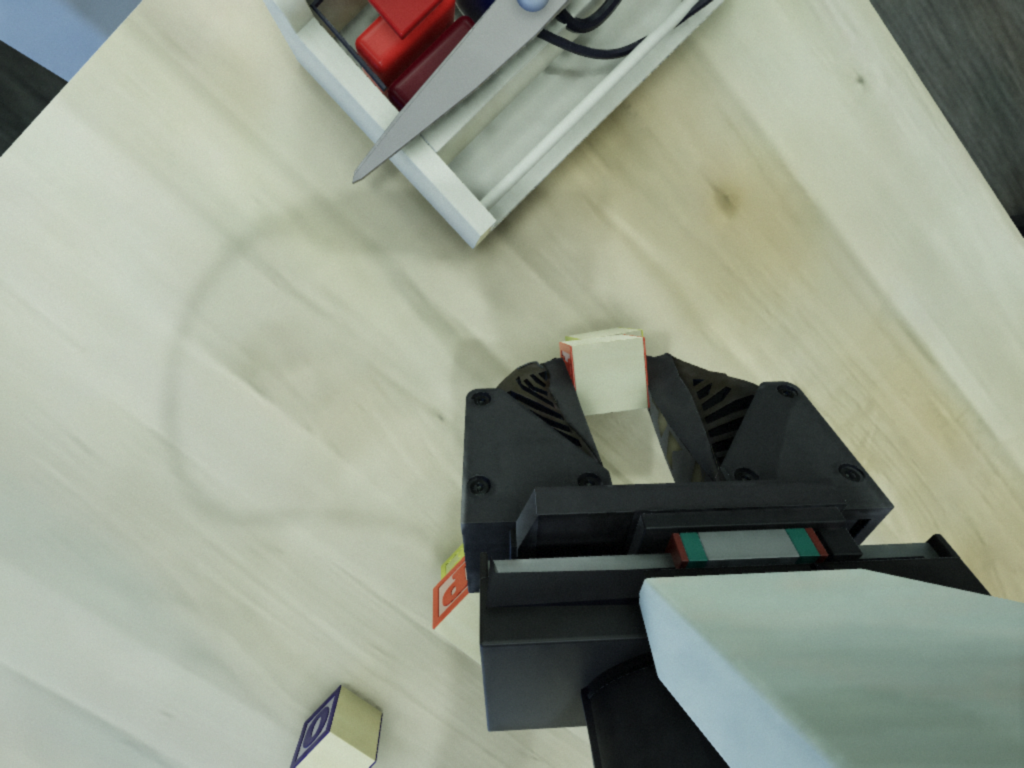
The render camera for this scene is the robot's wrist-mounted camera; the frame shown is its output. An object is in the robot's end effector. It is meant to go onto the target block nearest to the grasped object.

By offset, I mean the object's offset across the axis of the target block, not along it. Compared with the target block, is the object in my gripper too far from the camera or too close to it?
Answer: It's too close to the camera.

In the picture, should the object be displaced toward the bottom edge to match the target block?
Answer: No

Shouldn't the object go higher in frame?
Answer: Yes

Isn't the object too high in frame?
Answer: No

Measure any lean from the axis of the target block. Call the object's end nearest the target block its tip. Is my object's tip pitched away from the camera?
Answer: Yes.

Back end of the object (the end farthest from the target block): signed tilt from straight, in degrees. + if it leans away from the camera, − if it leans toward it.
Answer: -6°

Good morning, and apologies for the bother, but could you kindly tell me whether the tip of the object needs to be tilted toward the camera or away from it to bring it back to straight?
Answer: Toward

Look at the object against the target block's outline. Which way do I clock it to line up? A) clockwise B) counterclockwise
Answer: B

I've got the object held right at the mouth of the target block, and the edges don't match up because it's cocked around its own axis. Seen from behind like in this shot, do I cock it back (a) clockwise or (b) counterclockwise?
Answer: b

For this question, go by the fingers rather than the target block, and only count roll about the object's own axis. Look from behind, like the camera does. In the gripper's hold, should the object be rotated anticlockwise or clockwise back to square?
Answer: It should be rotated clockwise by 6 degrees.

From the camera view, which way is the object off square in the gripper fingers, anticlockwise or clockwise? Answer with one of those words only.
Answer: anticlockwise
